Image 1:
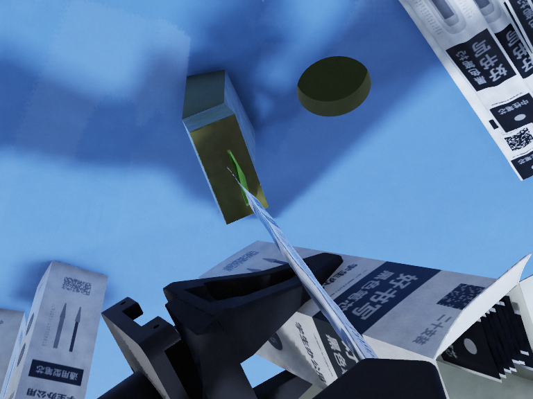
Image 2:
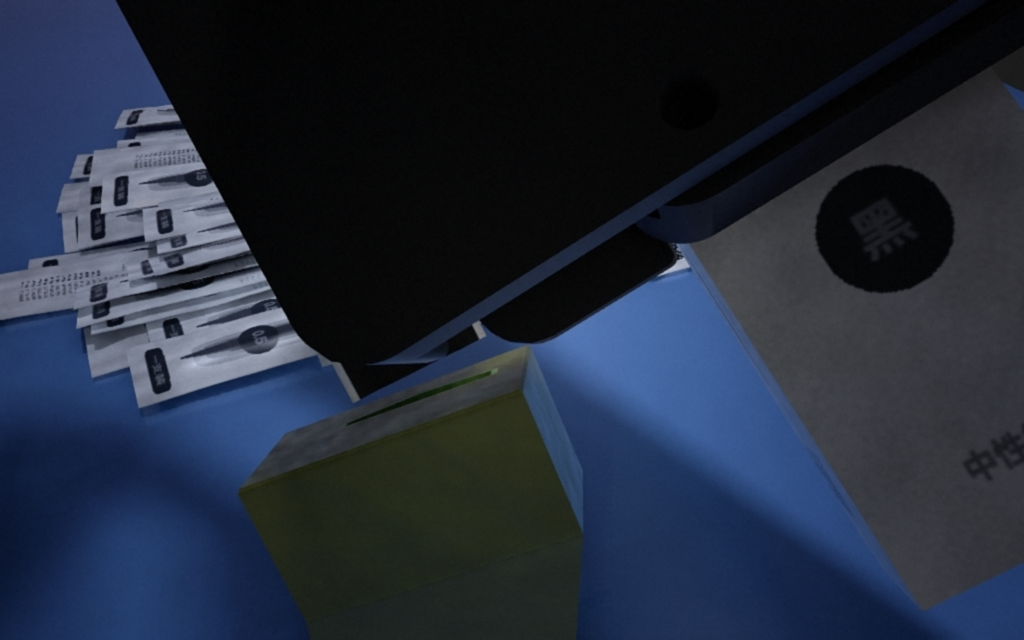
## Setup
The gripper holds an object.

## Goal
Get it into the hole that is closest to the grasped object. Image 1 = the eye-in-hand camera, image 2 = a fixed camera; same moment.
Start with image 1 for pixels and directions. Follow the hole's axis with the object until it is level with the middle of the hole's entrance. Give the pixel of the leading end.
[239, 184]

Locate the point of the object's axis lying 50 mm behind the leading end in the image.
[267, 223]

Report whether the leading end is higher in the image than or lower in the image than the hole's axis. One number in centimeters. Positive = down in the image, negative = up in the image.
0.34

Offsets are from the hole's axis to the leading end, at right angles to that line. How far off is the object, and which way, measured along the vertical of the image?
3.4 mm toward the bottom

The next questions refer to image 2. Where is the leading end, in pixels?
[420, 369]

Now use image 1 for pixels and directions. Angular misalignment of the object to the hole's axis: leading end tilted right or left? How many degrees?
Right, 1°

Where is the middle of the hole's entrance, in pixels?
[240, 177]

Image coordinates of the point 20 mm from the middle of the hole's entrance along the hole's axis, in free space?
[250, 191]

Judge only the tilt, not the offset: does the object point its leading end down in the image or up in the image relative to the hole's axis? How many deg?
Down, 3°

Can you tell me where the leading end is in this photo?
[242, 187]

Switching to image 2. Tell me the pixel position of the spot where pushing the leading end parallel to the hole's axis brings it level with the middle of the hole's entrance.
[431, 395]

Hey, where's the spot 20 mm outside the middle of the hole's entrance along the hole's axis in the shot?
[370, 294]

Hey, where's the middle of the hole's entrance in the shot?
[418, 397]

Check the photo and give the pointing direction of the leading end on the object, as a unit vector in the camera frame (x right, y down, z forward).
[0.43, 0.88, 0.22]

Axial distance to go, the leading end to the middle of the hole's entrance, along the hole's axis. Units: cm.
0.51 cm

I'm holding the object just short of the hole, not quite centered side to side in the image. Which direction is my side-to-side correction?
Leftward.

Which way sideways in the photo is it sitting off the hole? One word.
right

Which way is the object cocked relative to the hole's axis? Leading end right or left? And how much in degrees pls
Right, 3°
